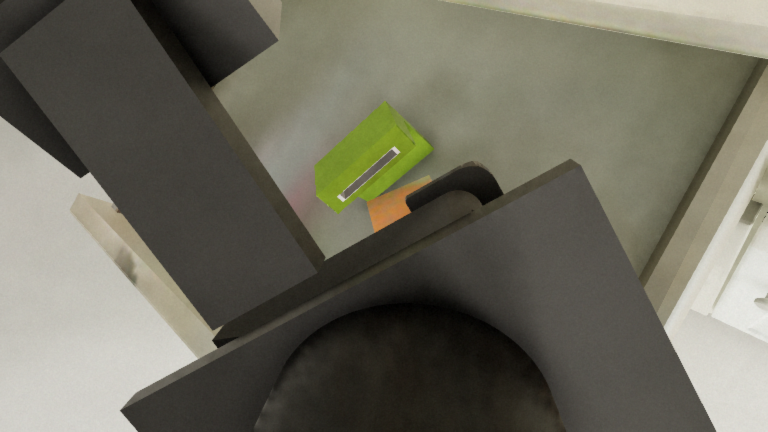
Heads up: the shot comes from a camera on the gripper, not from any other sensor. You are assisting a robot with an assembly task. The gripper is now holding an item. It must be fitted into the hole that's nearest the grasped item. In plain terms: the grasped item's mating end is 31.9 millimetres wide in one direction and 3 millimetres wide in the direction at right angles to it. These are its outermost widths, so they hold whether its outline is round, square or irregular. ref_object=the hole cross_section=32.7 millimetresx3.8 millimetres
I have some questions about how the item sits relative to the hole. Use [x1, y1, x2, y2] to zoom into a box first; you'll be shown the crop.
[320, 80, 500, 260]
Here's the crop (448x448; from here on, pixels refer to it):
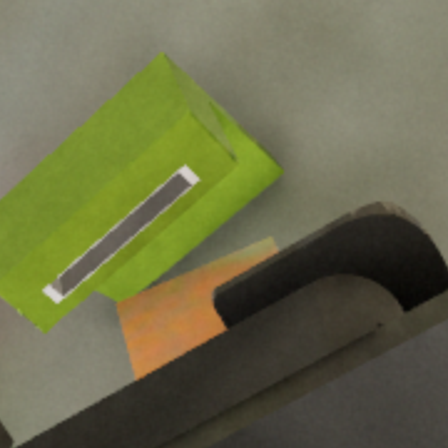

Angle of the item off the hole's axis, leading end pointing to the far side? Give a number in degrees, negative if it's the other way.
-10

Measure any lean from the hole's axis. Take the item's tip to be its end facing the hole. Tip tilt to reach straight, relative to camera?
10° away from the camera.

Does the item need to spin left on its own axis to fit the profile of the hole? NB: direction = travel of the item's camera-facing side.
yes

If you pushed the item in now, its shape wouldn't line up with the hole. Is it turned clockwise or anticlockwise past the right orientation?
It's turned clockwise past it.

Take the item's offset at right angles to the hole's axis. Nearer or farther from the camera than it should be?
farther

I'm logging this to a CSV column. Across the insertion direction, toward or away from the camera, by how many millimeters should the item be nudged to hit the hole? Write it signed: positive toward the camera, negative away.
11.0
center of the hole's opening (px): (119, 235)
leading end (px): (195, 274)
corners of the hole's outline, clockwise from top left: (49, 285), (178, 171), (192, 185), (63, 297)
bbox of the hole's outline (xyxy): [49, 171, 192, 297]
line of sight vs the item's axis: 41°
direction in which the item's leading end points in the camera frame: [-0.19, -0.66, 0.73]
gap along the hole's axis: 3.3 mm
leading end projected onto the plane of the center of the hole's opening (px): (192, 266)
